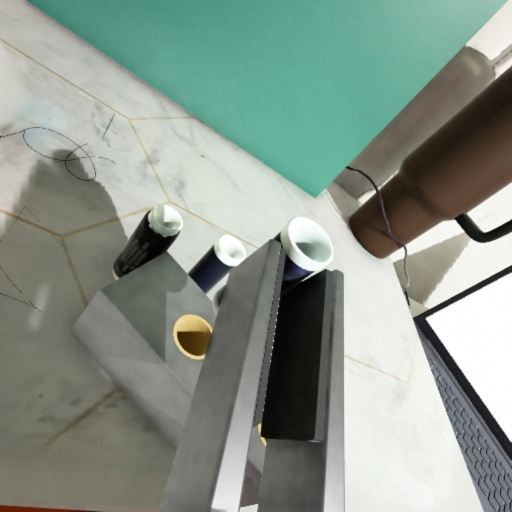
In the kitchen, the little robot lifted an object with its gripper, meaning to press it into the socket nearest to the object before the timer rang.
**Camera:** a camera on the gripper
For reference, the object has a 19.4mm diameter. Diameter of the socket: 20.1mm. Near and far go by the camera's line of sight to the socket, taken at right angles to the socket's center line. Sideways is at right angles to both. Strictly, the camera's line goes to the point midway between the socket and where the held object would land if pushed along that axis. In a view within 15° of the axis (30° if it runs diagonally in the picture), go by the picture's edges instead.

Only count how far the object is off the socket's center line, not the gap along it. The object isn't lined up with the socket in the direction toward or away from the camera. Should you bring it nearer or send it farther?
Nearer
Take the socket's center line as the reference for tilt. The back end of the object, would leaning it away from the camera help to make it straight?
Yes
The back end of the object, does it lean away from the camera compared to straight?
No
